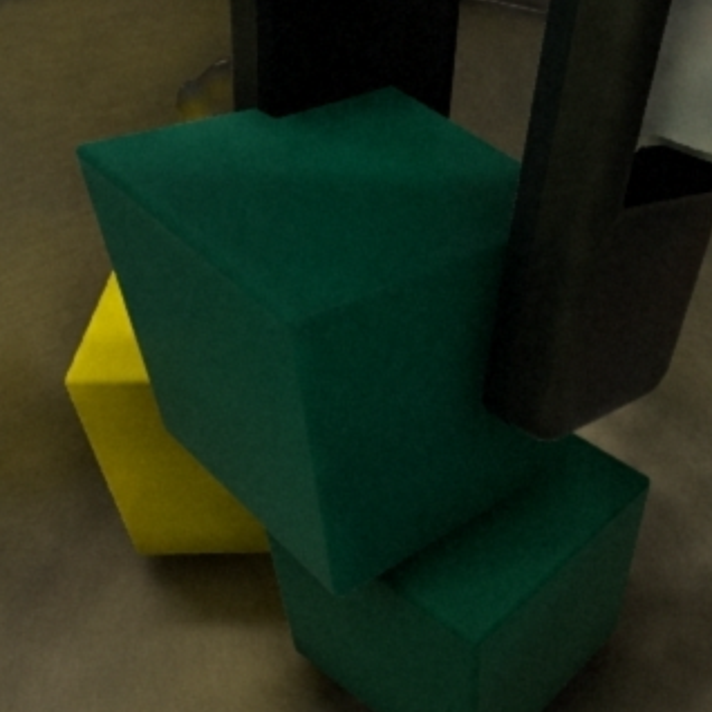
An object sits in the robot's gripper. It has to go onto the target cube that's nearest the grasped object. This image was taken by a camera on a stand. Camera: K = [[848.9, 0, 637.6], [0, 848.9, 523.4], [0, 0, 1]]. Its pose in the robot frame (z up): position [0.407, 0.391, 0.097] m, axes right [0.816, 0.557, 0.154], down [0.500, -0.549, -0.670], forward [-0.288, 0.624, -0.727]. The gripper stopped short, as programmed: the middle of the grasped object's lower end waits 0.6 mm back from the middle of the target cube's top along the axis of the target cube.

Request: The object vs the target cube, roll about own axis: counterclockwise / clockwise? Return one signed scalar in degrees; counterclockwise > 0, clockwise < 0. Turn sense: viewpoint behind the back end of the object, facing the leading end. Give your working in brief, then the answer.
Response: Across its leading end, its midline runs from (245, 511) to (480, 392)
Matched to the target cube, that would run from (257, 521) to (468, 385)
So it's rolled about 7° clockwise
Answer: -7
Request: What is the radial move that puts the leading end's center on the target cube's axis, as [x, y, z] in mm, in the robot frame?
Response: [9.8, 3.0, 0.0]
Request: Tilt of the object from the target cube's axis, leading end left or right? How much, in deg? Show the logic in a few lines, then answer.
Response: Leading end at (374, 446)
20 mm back along its center line: (358, 278)
If it were straight, that would be at (357, 279)
The difference has a component of 0.9 px right
At about 11.87 px/mm, that's 0.9 / 11.87 = 0.1 mm
Its back end leans asin(0.1 / 20) = 0° that way
Answer: 0 deg
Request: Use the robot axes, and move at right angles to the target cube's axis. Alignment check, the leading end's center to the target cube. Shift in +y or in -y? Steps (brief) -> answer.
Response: Move right ≈ 8.9 mm, along [0.70, 0.72, 0.00]
Move away from the camera ≈ -4.9 mm, along [-0.72, 0.70, 0.00]
y: 8.9 × 0.72 + -4.9 × 0.7 = 3.0 mm
Answer: +y
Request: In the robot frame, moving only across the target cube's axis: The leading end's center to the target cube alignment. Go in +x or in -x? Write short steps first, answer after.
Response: Move right ≈ 8.9 mm, along [0.70, 0.72, 0.00]
Move away from the camera ≈ -4.9 mm, along [-0.72, 0.70, 0.00]
x: 8.9 × 0.7 + -4.9 × -0.72 = 9.8 mm
Answer: +x
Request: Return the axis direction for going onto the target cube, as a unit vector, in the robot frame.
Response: [0.00, 0.00, -1.00]
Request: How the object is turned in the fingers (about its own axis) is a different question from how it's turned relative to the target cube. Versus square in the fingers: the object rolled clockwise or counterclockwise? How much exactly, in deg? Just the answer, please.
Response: clockwise, 5 deg
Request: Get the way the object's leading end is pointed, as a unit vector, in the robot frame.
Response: [0.00, -0.01, -1.00]
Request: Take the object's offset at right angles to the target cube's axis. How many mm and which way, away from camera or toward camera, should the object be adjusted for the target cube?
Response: 4.9 mm toward the camera.
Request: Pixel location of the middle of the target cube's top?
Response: (463, 481)
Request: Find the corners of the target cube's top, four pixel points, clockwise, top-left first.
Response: (248, 485), (454, 358), (655, 477), (475, 647)
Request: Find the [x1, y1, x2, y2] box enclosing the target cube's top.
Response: [248, 358, 655, 647]
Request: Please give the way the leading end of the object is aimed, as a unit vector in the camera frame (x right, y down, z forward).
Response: [-0.16, 0.68, 0.72]
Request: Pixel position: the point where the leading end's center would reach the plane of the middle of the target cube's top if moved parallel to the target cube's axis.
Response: (374, 450)
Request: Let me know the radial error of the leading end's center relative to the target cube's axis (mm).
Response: 10.2 mm
